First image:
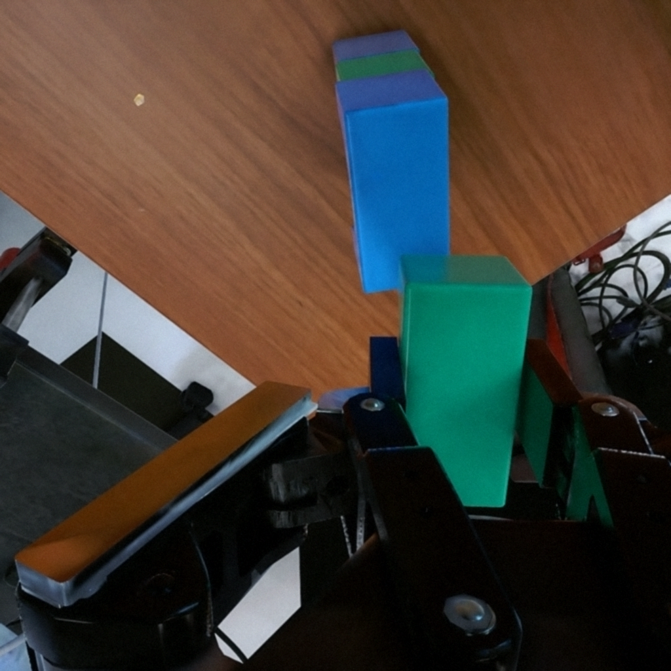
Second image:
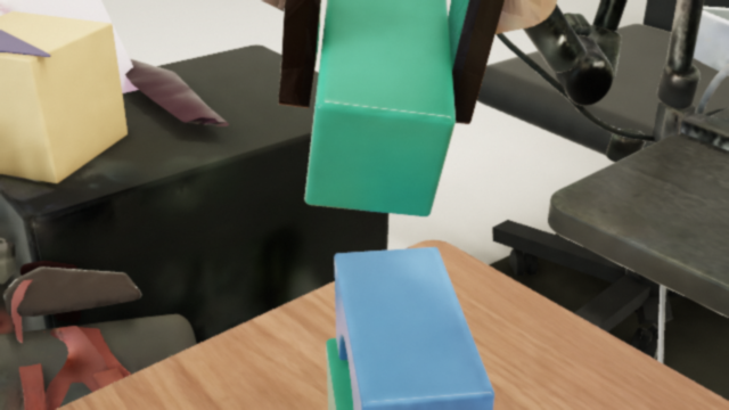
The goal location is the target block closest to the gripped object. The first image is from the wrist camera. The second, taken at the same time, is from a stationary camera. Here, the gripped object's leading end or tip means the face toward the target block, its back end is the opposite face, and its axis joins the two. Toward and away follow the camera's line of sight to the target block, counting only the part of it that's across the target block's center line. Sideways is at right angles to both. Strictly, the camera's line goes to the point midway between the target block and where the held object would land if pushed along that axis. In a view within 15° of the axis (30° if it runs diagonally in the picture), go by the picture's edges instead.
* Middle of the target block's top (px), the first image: [402, 205]
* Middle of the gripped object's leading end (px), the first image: [444, 356]
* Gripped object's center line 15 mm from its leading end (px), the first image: [451, 378]
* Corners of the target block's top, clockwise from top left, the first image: [342, 111], [449, 96], [451, 282], [363, 295]
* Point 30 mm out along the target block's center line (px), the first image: [420, 257]
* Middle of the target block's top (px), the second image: [405, 314]
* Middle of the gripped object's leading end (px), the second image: [370, 128]
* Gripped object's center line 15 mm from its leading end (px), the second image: [378, 80]
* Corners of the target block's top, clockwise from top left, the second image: [332, 251], [438, 244], [497, 394], [360, 406]
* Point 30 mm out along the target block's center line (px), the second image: [409, 204]
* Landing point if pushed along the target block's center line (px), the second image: [369, 248]
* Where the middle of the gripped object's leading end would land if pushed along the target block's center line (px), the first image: [421, 287]
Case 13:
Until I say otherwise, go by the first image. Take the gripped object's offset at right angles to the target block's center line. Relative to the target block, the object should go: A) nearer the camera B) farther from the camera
A
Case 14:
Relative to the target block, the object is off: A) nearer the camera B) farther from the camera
B
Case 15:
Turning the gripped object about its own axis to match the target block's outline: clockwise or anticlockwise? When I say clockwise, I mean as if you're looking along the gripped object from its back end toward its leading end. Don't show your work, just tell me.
Anticlockwise
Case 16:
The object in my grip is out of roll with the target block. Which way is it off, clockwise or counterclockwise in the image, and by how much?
Clockwise, by 8°.
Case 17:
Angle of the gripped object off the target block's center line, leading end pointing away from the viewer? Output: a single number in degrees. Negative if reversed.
18
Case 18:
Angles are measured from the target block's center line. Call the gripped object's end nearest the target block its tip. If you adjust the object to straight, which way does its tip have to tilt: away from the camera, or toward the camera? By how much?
Toward the camera, 18 degrees
